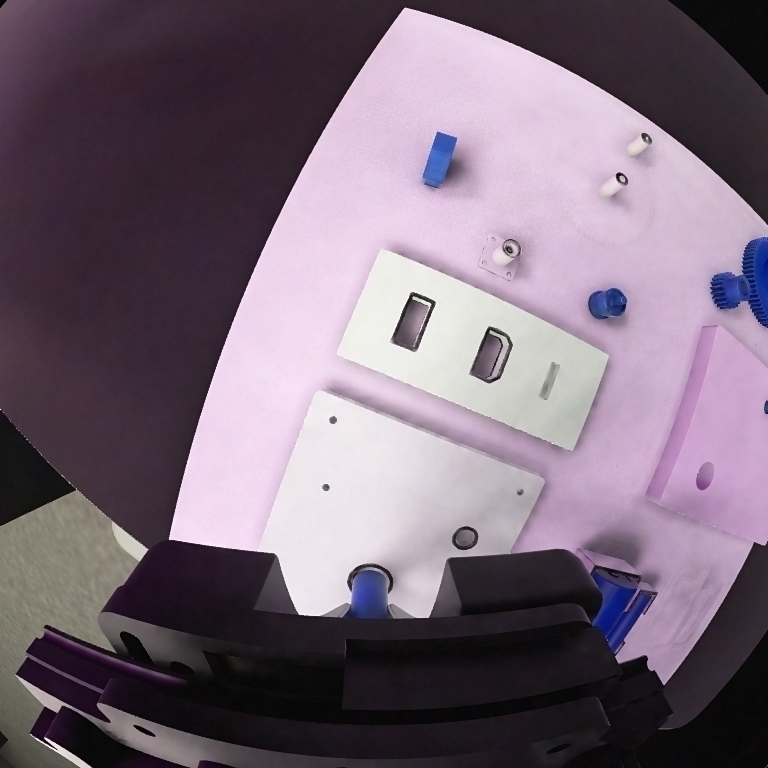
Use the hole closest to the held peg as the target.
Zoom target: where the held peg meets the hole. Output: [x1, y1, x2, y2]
[320, 530, 430, 640]
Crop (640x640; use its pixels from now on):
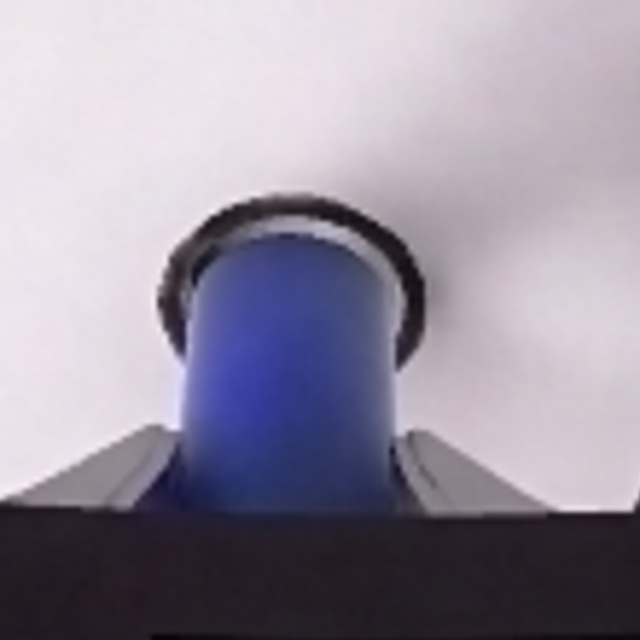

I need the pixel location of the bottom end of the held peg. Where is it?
(291, 311)

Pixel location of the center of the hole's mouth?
(292, 308)

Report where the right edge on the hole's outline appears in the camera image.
(404, 311)

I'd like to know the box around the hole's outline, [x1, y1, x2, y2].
[181, 217, 403, 394]

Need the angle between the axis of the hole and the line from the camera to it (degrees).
33°

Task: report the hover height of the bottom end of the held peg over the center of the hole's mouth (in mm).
3.7 mm

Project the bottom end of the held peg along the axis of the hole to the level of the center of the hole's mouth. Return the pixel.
(292, 287)

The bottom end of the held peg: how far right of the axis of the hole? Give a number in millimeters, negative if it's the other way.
-0.1

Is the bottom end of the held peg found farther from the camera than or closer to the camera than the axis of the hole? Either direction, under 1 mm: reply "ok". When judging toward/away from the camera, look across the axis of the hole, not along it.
Closer

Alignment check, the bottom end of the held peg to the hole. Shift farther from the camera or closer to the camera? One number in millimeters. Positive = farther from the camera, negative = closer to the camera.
2.1

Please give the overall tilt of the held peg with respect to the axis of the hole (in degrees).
0°
